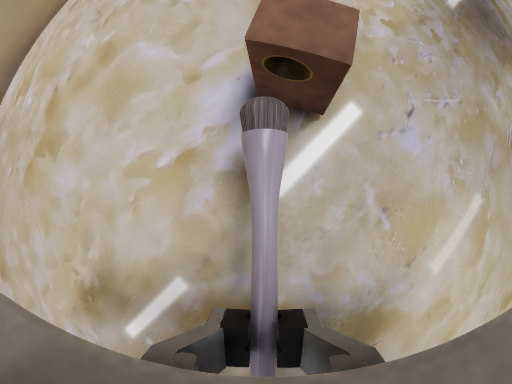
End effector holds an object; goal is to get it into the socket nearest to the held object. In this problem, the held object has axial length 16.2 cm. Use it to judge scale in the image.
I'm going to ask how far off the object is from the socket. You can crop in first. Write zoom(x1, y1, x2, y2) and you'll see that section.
zoom(50, 0, 350, 300)
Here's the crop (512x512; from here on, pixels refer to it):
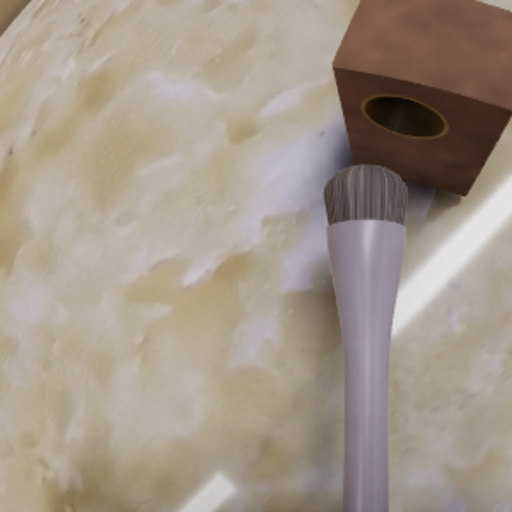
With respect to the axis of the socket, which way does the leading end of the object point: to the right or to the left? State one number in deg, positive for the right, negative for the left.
-16.5
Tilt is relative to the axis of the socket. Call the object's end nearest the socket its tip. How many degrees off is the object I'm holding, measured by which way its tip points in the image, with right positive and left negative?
-16.5°
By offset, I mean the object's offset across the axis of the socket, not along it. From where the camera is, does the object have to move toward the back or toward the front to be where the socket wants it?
back
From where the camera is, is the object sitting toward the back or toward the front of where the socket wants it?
front
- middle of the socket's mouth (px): (404, 117)
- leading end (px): (365, 168)
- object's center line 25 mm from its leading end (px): (366, 288)
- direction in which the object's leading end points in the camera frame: [0.00, -1.00, 0.00]
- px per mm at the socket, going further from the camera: 2.1
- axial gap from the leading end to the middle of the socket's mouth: 18 mm
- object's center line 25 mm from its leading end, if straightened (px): (329, 283)
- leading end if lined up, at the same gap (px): (384, 183)
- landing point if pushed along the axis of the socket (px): (387, 100)
